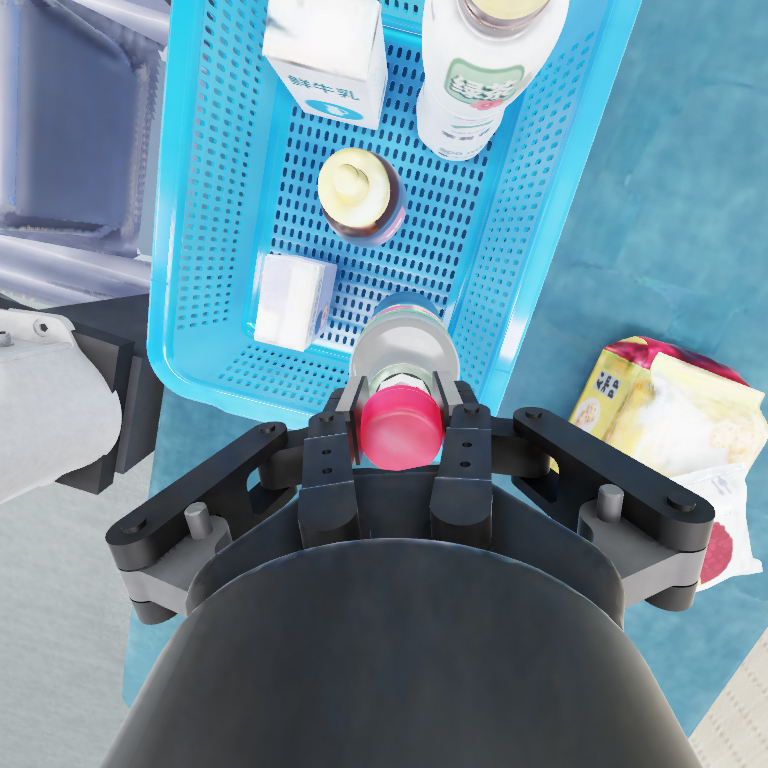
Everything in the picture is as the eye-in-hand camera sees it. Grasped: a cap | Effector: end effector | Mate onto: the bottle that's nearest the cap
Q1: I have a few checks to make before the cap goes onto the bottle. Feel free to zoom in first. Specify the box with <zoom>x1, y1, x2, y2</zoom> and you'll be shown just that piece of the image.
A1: <zoom>310, 340, 460, 490</zoom>
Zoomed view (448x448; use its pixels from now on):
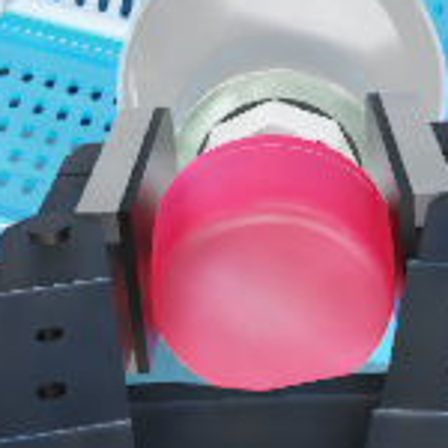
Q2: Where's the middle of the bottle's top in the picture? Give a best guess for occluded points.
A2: (277, 212)
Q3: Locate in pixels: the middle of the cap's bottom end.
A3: (272, 238)
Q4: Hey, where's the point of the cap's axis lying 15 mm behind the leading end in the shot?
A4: (272, 304)
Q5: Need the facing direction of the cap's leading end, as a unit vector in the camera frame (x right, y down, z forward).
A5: [0.03, -0.46, 0.89]
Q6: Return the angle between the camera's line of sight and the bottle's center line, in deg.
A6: 20 degrees
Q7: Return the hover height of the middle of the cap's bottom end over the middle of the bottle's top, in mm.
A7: 10 mm
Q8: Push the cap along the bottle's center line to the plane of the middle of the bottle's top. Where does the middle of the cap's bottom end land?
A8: (273, 210)
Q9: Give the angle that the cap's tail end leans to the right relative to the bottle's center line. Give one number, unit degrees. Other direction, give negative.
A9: 1
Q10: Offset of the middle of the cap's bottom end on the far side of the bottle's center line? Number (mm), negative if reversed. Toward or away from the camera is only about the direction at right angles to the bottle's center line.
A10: 0
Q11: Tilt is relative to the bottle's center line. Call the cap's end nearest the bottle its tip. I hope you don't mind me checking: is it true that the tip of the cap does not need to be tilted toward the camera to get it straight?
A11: Yes
